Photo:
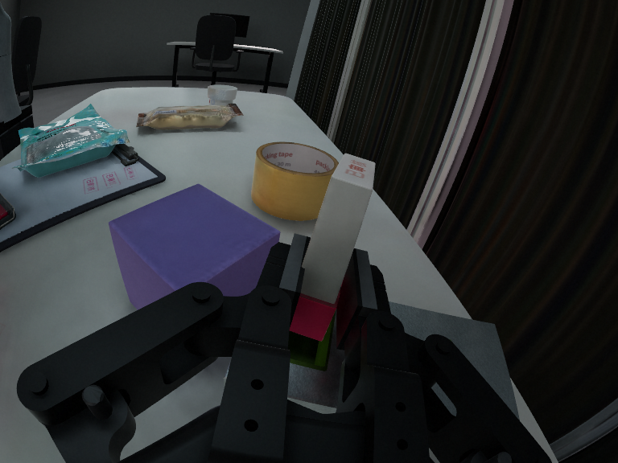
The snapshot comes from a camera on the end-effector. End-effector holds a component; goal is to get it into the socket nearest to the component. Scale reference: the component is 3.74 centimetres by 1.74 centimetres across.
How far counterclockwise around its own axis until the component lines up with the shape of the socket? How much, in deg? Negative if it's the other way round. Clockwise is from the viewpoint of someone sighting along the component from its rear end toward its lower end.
4.9
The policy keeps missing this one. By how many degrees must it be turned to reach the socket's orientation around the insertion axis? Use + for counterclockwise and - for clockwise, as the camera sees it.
4.9°
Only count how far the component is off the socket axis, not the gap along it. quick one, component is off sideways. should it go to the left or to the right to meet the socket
to the right
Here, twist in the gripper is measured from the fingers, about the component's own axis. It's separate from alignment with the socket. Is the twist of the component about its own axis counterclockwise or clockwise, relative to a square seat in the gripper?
Clockwise
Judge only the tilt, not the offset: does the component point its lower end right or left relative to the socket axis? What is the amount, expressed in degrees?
Left, 0.8 degrees
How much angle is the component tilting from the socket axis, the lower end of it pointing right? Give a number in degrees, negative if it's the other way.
-0.8
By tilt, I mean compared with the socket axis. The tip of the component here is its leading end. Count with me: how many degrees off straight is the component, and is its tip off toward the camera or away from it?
4.9 degrees, toward the camera.
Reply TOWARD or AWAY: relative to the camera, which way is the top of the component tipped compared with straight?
AWAY
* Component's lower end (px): (311, 304)
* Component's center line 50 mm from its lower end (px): (345, 202)
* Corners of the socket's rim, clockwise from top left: (295, 289), (335, 299), (324, 367), (276, 354)
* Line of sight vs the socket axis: 37.9 degrees
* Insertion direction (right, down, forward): [-0.20, 0.80, 0.57]
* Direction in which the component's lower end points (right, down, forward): [-0.23, 0.83, 0.50]
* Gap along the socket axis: 15.0 mm
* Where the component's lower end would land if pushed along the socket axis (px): (305, 324)
